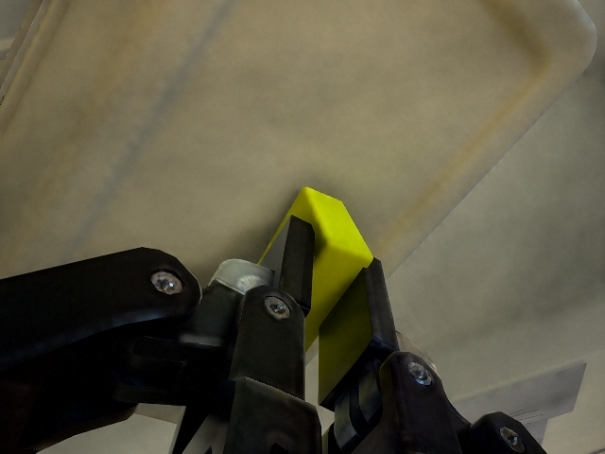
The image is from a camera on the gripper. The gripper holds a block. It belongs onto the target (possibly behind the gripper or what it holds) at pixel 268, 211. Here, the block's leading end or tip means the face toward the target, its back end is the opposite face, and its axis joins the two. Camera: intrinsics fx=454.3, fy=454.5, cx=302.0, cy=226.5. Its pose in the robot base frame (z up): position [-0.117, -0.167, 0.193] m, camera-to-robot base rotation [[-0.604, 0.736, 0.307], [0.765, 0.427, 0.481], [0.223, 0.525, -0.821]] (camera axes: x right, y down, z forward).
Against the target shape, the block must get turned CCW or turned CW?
CW
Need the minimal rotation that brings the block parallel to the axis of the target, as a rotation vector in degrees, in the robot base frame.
[0, -1, 0]
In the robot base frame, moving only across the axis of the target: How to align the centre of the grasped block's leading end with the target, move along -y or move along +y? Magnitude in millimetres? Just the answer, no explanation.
-y, 13 mm
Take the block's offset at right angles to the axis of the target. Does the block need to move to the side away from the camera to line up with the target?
No
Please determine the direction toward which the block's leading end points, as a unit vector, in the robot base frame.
[-0.02, 0.01, -1.00]
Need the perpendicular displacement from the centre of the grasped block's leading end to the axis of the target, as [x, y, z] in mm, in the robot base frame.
[-13.9, -12.8, 0.0]
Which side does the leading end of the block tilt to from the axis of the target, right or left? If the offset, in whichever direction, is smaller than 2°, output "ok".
ok
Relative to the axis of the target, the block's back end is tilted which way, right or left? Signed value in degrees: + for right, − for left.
-1
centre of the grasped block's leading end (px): (276, 267)
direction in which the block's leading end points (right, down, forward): [-0.21, -0.54, 0.82]
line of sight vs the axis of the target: 31°
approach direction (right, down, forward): [-0.22, -0.53, 0.82]
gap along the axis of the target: 4 mm
